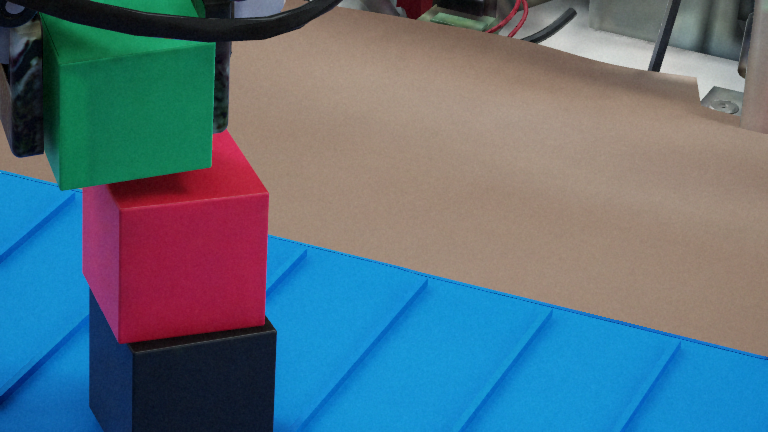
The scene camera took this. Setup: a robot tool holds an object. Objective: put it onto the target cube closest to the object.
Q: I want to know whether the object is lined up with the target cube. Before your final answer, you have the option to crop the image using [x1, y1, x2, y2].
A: [0, 0, 430, 430]
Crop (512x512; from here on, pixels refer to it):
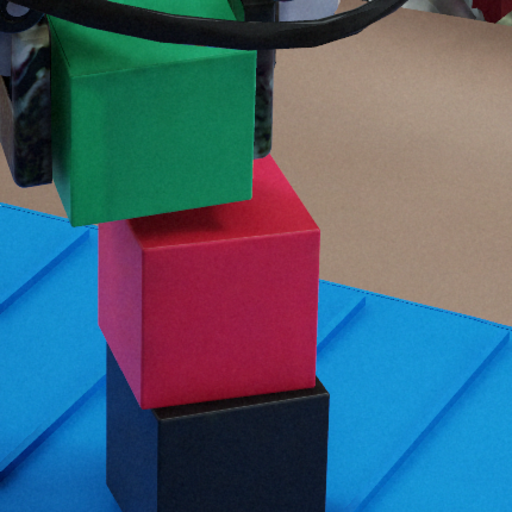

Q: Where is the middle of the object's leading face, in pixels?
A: (139, 159)

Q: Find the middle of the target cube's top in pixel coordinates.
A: (207, 198)

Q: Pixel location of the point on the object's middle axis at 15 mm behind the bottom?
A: (139, 96)

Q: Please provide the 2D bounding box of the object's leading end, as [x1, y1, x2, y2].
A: [28, 93, 252, 229]

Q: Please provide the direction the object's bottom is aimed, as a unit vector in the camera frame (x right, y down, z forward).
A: [-0.06, 0.77, 0.63]

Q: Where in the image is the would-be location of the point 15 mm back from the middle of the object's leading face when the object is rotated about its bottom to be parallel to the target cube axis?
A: (139, 88)

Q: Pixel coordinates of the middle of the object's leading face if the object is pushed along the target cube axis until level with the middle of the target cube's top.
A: (138, 200)

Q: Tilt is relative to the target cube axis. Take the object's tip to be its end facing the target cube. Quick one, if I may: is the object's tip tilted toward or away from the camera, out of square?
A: Away

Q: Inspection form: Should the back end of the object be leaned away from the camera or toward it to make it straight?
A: The back end should be leaned 12° away from the camera.

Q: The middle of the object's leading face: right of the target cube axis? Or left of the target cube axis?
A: Left

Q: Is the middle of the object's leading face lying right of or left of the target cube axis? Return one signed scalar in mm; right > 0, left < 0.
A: -13

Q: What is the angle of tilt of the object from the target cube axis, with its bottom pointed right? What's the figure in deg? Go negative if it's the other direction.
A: 0

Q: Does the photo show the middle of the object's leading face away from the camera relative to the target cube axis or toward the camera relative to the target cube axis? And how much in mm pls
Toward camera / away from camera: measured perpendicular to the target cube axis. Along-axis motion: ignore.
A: 1 mm toward

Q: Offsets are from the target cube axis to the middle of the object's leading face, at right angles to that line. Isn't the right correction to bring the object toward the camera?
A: No

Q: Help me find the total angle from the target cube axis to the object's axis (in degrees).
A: 12
